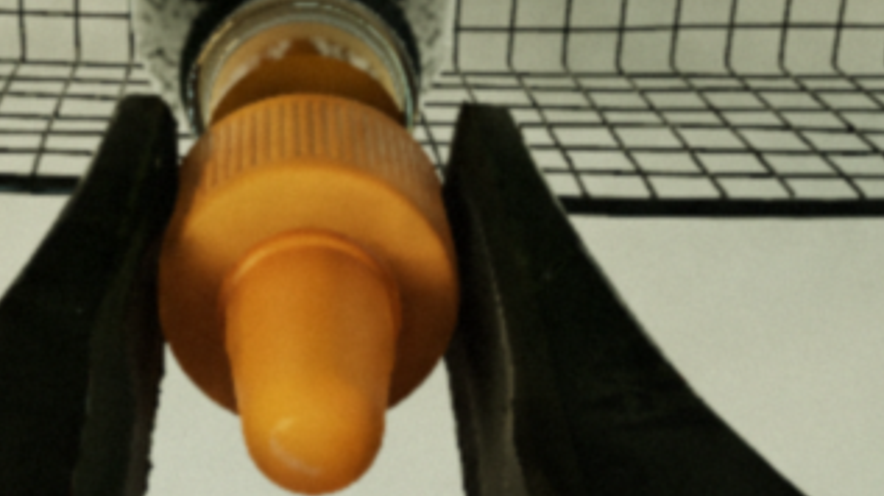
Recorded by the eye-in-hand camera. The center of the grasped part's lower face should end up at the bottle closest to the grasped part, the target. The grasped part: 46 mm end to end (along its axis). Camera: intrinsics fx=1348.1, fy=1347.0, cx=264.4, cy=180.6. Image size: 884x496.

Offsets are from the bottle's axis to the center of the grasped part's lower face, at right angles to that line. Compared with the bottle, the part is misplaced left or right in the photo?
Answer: Left
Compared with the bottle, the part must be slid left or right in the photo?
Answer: Right
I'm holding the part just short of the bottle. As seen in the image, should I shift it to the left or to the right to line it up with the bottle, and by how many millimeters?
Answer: To the right, 0.9 mm
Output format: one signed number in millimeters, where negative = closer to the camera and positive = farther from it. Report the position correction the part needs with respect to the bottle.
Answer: -1.5
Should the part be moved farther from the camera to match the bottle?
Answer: No
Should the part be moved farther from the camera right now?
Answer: No
